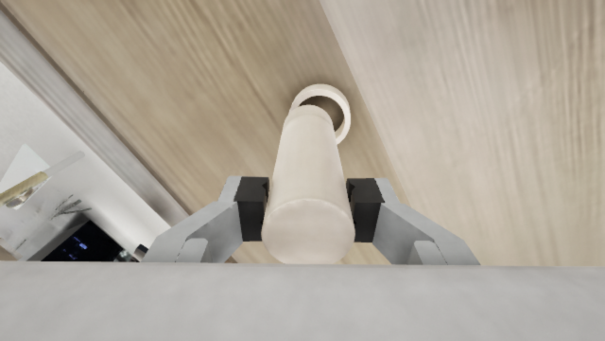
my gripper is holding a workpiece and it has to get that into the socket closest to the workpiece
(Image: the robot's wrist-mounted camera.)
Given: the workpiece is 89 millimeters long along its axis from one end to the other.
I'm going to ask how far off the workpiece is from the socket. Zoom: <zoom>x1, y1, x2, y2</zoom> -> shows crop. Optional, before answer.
<zoom>210, 30, 440, 260</zoom>
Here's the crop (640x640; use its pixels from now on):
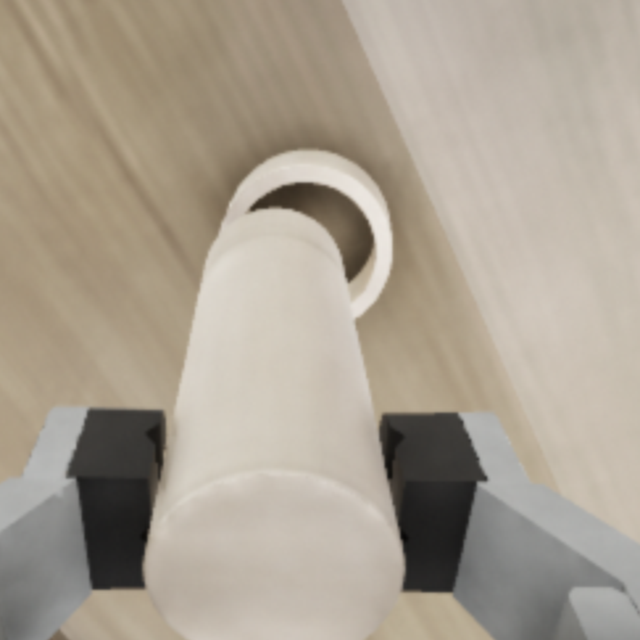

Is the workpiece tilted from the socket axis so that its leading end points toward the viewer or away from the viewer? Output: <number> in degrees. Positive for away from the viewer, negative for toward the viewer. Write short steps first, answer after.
Leading end at [273, 275]
50 mm back along its center line: [275, 396]
If it were straight, that would be at [242, 397]
The difference has a component of 6.4 px toward the viewer
At about 5.46 px/mm, that's 6.4 / 5.46 = 1.2 mm
Its tail end leans asin(1.2 / 50) = 1° that way, so its leading end points away from the viewer
=> 1
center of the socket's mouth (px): [304, 254]
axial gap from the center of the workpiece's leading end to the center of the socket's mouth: 15.1 mm
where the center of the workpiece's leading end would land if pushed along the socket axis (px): [279, 250]
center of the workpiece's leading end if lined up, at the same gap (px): [300, 279]
